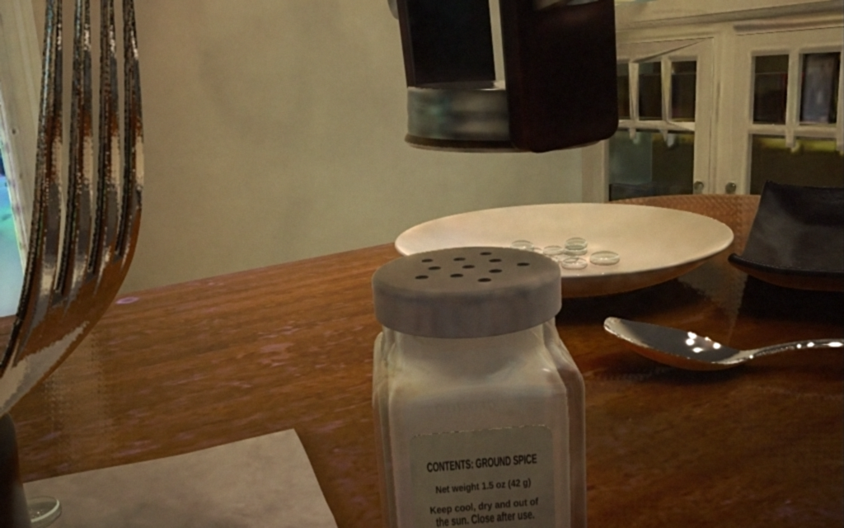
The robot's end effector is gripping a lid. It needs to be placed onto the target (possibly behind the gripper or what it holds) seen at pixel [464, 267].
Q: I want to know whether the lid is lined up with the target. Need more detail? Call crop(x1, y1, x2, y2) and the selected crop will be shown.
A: crop(260, 0, 670, 410)
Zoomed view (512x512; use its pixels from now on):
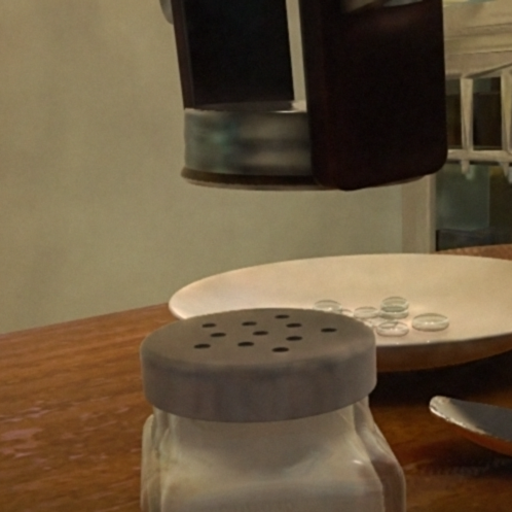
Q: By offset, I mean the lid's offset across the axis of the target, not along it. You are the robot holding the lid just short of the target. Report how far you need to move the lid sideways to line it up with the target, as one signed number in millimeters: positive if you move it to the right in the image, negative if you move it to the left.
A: -9.3 mm
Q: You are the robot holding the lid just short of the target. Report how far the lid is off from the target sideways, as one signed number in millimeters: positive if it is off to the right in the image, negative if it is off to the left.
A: +9.3 mm
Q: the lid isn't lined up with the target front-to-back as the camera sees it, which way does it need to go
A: forward, toward the camera
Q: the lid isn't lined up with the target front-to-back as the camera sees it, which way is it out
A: back, away from the camera
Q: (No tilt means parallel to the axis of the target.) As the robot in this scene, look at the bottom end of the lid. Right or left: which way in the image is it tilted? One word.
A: left
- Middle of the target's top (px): (256, 333)
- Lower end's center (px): (301, 176)
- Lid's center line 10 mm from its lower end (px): (302, 119)
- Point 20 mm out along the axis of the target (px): (249, 217)
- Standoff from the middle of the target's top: 24.7 mm
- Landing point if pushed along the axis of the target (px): (307, 309)
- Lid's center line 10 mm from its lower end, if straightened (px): (299, 119)
